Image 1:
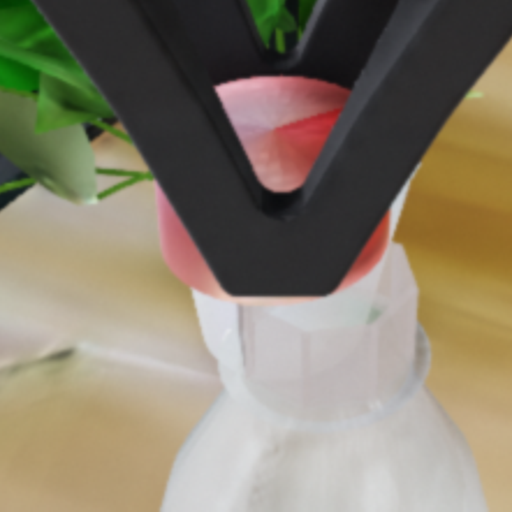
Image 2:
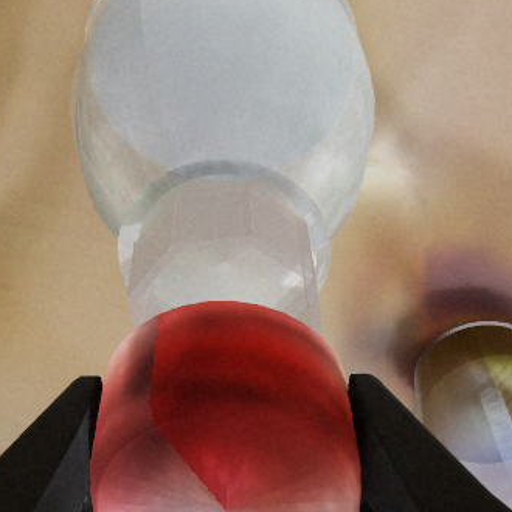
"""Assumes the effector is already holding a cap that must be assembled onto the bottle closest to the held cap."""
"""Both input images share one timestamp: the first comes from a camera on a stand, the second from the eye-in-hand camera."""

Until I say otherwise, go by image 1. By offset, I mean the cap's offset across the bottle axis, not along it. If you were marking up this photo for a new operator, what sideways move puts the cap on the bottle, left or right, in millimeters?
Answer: Right, 7.1 mm
